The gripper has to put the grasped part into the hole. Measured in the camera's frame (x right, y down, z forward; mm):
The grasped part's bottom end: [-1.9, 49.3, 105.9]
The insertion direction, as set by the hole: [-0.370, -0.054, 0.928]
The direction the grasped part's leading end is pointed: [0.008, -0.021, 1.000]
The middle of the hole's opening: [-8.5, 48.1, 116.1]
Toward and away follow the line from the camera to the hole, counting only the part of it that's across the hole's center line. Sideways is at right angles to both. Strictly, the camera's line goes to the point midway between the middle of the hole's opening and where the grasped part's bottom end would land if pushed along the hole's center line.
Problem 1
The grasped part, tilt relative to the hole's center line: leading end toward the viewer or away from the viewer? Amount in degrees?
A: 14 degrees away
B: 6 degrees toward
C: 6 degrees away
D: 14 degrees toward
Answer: A

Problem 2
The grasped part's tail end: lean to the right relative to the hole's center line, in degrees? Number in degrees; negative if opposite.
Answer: -17

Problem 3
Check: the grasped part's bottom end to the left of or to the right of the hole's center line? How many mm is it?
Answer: right, 2 mm

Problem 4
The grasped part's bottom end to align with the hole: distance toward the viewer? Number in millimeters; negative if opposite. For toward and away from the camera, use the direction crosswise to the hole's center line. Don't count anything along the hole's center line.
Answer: 2
